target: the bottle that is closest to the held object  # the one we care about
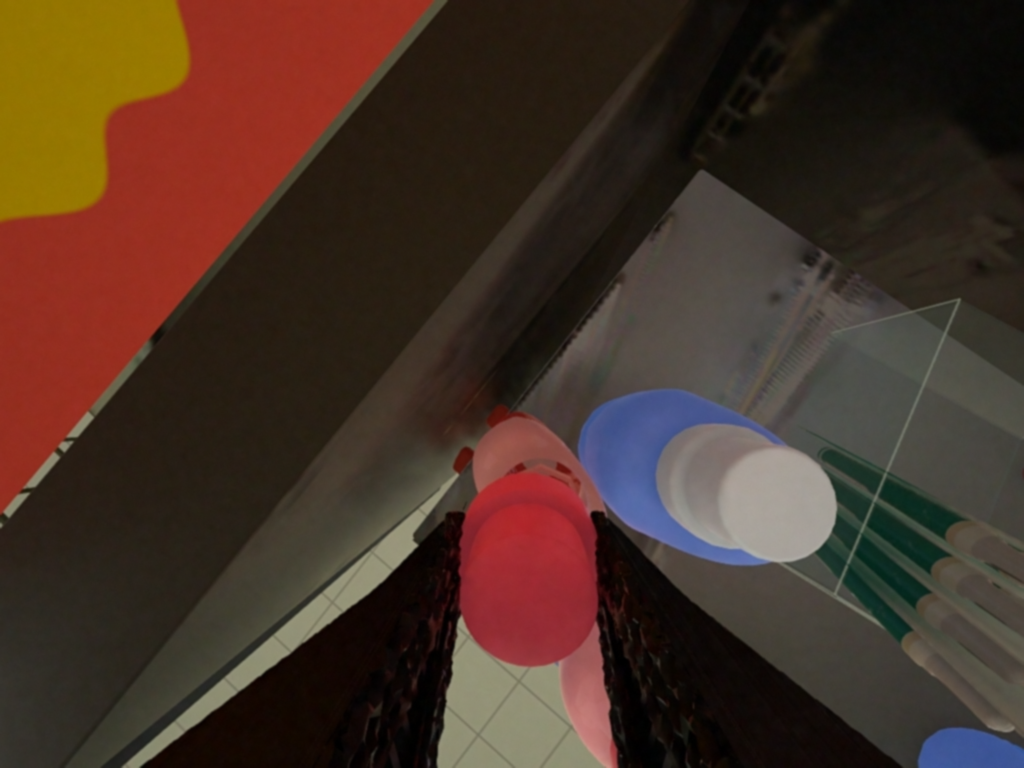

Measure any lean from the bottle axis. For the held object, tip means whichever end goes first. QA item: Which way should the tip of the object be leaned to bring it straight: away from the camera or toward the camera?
The tip should be leaned 7° away from the camera.
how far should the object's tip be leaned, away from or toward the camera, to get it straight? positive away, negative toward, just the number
+7°
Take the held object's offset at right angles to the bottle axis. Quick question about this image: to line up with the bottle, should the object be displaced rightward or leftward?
It should be displaced rightward.
